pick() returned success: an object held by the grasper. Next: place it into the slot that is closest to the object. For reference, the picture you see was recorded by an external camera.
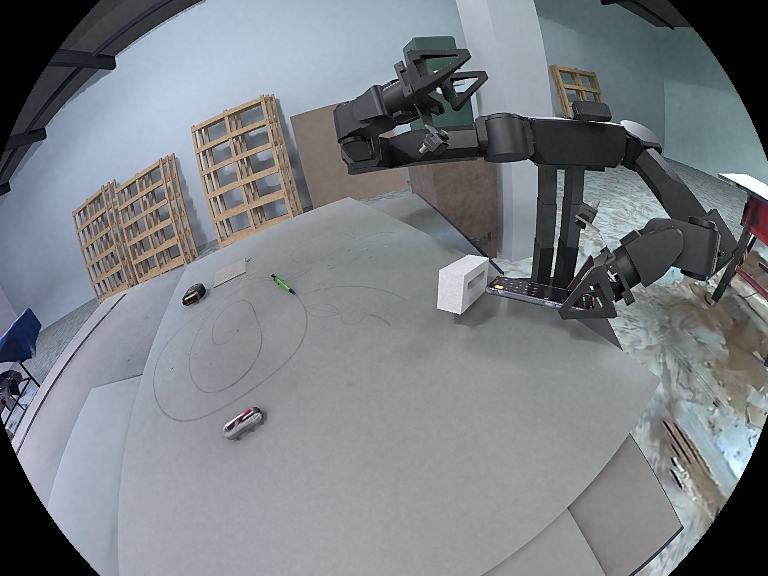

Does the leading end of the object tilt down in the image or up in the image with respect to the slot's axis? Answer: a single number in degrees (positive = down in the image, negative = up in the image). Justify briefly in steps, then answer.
Leading end at (491, 283)
50 mm back along its center line: (521, 289)
If it were straight, that would be at (521, 289)
The difference has a component of 0.1 px down in the image
At about 0.67 px/mm, that's 0.1 / 0.67 = 0.1 mm
Its rear end leans asin(0.1 / 50) = 0° that way
So: 0
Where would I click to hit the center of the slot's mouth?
(476, 280)
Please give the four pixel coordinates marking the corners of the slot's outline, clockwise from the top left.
(467, 283), (484, 269), (483, 278), (466, 292)
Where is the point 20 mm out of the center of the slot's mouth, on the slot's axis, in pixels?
(488, 282)
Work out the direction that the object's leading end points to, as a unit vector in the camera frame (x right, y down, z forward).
[-0.79, -0.20, 0.57]
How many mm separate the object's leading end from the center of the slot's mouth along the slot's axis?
22.7 mm
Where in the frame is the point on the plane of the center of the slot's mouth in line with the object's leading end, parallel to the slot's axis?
(477, 280)
